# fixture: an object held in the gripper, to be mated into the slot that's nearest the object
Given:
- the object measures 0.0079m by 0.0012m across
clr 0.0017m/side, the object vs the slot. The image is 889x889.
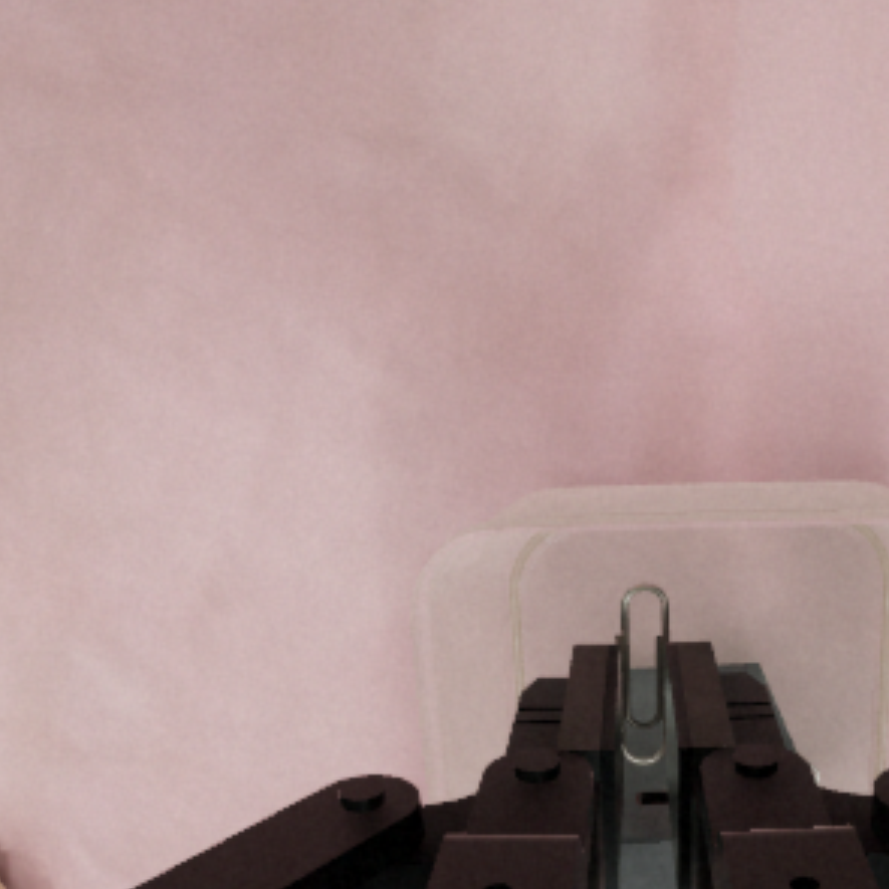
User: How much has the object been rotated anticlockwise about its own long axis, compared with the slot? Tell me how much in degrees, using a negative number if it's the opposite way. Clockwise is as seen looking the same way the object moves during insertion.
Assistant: 2
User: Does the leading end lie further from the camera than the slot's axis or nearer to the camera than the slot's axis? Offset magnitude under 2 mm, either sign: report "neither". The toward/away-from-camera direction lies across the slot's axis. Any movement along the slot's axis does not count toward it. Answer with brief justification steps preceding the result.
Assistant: Leading end at (644, 764), slot at (673, 797)
Gap along the axis ≈ 9.2 mm
Pushed straight in, it lands at (646, 818)
Its miss has a component of 20.5 px nearer to the camera
Scale that way ≈ 2.71 px/mm
Offset = 20.5 / 2.71 = 7.6 mm
Answer: Nearer
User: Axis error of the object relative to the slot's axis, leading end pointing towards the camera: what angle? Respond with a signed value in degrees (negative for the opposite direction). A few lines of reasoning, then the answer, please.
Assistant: If it were straight, the object would be seen about 67° from end-on
It's seen about 65° from end-on
Its rear end leans 67 - 65 = 2° nearer to the camera, so its leading end points further from the camera
Answer: -2
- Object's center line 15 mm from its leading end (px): (643, 672)
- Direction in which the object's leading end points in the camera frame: [0.02, 0.95, 0.32]
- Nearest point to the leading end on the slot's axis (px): (672, 744)
